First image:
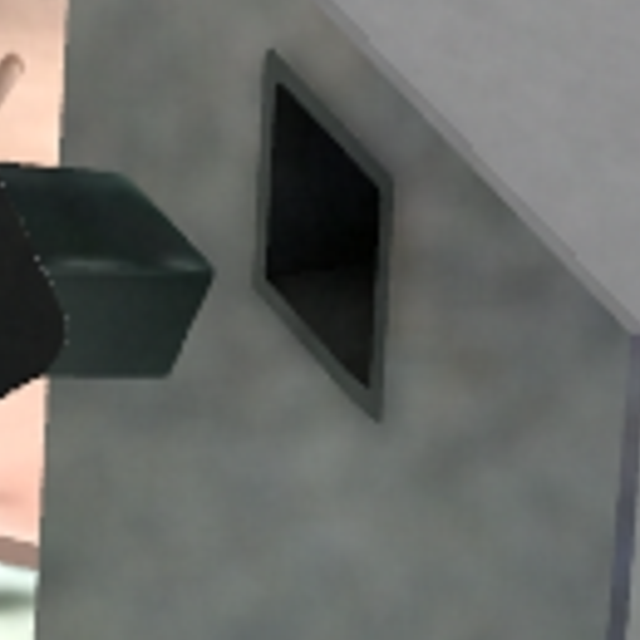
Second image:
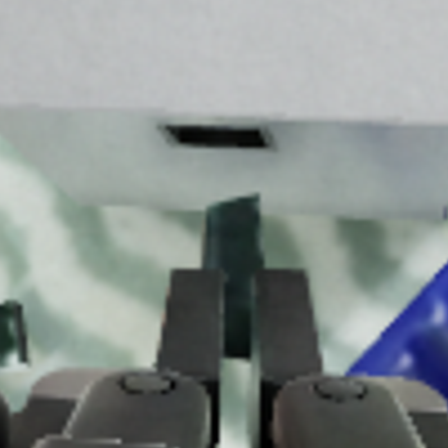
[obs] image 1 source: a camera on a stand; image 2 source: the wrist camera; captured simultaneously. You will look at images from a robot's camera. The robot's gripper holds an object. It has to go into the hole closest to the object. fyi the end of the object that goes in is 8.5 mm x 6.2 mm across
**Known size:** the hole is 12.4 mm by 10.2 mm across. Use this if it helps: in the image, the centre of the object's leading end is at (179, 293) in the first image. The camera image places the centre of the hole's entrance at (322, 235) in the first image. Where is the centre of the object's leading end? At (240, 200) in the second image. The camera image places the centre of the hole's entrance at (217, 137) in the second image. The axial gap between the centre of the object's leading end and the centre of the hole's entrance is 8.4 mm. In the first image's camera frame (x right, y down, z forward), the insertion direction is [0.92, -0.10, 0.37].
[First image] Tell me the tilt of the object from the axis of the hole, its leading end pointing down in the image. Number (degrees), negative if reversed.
12

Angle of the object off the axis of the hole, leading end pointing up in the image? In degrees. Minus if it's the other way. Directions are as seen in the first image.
-12

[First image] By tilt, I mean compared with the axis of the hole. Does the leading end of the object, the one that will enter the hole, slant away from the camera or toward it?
away

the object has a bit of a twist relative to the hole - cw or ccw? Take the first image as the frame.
cw

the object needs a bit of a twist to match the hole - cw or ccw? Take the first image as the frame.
ccw

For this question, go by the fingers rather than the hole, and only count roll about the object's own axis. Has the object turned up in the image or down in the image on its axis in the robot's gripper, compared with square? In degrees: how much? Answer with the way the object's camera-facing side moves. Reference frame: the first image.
down, 7 degrees

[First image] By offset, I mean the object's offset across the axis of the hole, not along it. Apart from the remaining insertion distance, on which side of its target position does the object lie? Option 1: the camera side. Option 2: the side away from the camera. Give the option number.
1
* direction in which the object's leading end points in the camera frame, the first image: [0.87, 0.12, 0.47]
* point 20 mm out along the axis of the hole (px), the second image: (206, 288)
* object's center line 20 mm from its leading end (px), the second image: (228, 346)
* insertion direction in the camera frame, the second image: [0.06, -0.97, 0.23]
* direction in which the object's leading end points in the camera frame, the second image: [0.06, -0.89, 0.46]
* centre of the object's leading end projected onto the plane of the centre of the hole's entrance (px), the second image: (244, 138)
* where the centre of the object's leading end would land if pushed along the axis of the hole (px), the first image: (353, 269)

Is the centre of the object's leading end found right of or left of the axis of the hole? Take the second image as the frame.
right

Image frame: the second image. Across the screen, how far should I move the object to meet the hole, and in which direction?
3.6 mm to the left

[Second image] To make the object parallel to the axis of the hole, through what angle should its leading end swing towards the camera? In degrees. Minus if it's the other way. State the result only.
14

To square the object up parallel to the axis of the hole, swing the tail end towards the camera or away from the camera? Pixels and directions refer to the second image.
away
